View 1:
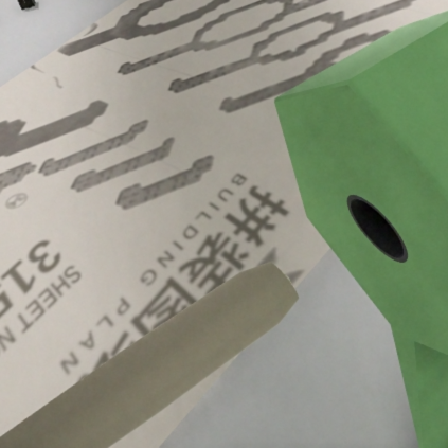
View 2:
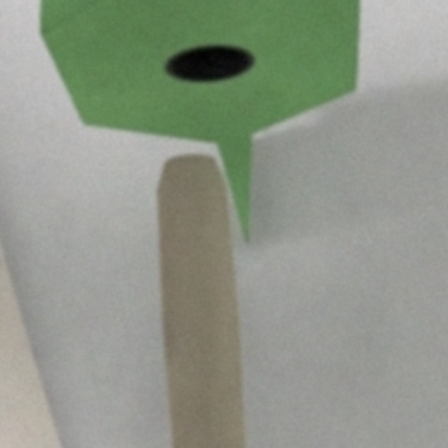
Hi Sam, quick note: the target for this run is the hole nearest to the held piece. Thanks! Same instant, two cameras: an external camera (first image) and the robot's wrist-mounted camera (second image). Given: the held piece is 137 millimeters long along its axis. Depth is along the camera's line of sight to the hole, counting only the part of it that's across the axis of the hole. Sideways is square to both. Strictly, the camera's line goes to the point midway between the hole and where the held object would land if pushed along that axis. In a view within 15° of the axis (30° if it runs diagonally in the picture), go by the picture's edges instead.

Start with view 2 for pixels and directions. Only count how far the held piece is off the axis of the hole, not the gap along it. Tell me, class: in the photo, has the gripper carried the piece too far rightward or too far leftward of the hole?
It has carried it too far leftward.
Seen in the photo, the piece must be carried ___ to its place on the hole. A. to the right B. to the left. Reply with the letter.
A
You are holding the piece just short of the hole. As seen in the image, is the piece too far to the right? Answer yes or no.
No
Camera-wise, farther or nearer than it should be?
Farther
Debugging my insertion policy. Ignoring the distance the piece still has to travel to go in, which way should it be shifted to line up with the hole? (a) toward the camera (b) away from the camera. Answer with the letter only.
a
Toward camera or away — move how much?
4 mm toward the camera.
